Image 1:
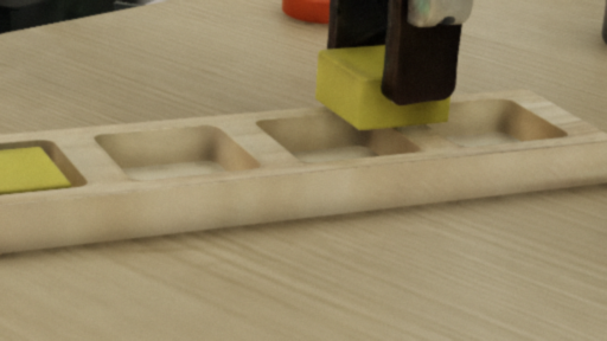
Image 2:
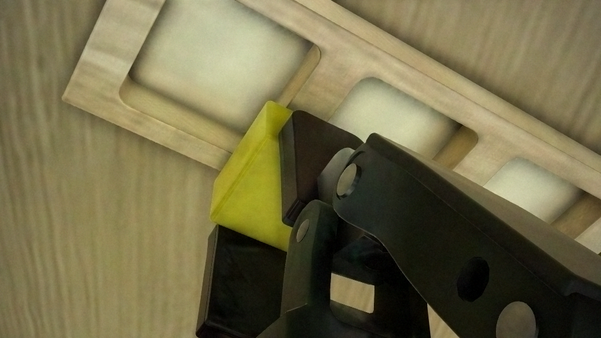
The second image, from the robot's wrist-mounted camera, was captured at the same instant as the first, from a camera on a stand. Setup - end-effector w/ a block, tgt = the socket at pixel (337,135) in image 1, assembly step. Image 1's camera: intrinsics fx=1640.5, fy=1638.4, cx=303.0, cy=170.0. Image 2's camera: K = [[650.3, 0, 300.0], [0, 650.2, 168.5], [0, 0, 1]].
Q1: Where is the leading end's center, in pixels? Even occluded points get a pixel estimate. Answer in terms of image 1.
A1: (380, 111)

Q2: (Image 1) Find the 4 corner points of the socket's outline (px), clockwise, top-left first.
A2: (251, 120), (367, 110), (426, 151), (303, 163)

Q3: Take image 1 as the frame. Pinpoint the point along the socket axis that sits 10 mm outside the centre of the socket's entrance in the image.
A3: (339, 103)

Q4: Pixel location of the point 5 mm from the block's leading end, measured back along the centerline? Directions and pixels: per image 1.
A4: (382, 96)

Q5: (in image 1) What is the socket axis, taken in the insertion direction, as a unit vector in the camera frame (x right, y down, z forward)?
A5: [-0.05, 0.94, 0.34]

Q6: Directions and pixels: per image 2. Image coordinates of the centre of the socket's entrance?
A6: (383, 157)

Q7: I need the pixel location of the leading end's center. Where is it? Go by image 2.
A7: (289, 164)

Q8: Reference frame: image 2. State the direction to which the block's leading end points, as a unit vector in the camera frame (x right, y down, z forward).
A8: [-0.02, -0.61, 0.79]

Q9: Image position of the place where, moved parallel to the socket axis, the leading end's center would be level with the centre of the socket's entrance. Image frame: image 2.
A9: (289, 162)

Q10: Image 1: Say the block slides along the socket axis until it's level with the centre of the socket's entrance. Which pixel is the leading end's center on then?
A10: (380, 114)

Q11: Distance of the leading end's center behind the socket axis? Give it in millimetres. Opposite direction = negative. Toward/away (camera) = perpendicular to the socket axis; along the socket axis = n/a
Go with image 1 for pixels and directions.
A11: 22.6

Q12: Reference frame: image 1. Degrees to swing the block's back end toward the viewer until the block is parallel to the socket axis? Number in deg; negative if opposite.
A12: 0

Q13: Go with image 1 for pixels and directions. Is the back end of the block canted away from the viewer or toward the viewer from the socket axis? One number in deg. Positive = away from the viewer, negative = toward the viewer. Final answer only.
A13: 0

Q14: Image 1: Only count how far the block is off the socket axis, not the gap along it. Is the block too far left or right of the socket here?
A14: right

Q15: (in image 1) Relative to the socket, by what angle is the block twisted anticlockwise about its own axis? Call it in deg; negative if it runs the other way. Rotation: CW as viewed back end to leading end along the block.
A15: 1
